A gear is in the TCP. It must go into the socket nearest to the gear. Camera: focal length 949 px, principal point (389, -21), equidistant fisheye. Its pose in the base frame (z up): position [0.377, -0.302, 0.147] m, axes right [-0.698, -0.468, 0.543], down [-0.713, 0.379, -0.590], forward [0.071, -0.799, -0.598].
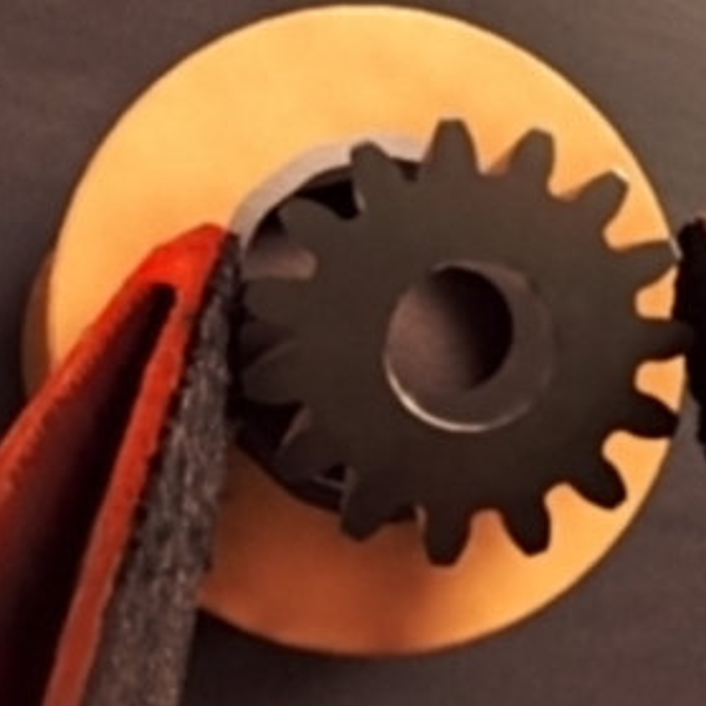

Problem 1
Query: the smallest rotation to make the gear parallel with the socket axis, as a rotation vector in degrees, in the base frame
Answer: [16, -7, 3]
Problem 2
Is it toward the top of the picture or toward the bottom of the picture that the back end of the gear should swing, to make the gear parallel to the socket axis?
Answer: Up
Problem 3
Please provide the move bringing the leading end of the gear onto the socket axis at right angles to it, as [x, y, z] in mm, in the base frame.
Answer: [2.8, 1.2, -0.5]
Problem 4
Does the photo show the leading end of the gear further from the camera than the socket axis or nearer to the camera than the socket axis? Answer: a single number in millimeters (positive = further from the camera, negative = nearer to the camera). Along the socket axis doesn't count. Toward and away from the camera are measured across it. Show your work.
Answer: Leading end at (448, 330), socket at (401, 326)
Gap along the axis ≈ 8.3 mm
Pushed straight in, it lands at (423, 333)
Its miss has a component of 21.3 px further from the camera
Scale that way ≈ 7.7 px/mm
Offset = 21.3 / 7.7 = 2.8 mm
=> 2.8
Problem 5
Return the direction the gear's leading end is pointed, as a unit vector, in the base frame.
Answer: [-0.14, -0.63, -0.76]
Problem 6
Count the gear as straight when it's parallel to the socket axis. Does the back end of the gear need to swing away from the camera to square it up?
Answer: Yes
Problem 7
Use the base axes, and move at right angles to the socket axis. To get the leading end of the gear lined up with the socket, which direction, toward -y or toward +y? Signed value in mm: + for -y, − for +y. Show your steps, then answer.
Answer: Move toward the bottom of the picture ≈ -1.4 mm, along [-0.79, 0.57, -0.25]
Move further from the camera ≈ -2.8 mm, along [-0.62, -0.72, 0.32]
y: -1.4 × 0.57 + -2.8 × -0.72 = 1.2 mm
=> -1.2
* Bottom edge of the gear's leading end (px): (475, 503)
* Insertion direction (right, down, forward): [-0.31, 0.39, 0.87]
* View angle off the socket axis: 19 degrees
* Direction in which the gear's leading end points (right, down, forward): [-0.02, 0.31, 0.95]
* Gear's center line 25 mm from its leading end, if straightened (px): (548, 314)
